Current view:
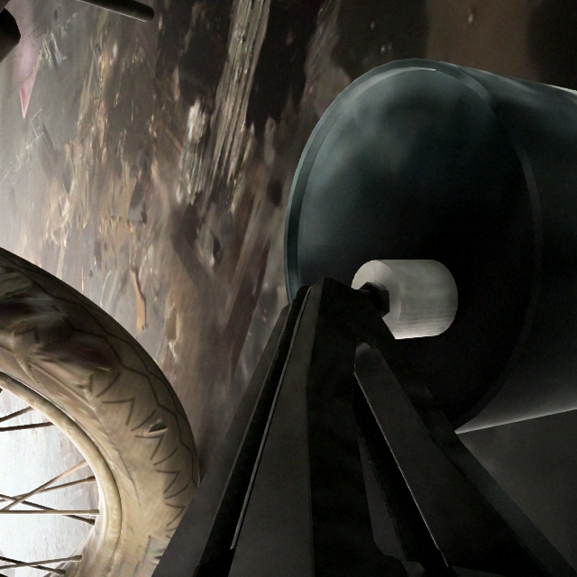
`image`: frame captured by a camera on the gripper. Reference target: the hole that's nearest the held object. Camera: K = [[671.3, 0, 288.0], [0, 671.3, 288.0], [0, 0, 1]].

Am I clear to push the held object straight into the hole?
No. Tilt the held object's back end 3 deg down in the image and 12 deg farther from the camera, pivoting on its leading end. Shift the held object 0.6 mm up in the image and 2.8 mm farther from the camera. Then guide it straight in.
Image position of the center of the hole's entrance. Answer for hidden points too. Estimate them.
(374,300)
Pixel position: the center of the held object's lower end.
(376,302)
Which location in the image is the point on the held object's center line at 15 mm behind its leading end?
(332,300)
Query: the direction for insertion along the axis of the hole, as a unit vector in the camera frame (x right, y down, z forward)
[0.84, -0.03, 0.54]
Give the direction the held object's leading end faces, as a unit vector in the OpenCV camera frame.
[0.72, 0.04, 0.70]
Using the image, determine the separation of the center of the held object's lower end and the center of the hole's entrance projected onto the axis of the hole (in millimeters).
1.7
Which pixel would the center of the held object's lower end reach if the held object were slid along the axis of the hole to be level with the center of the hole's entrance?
(382,302)
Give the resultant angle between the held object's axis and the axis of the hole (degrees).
12
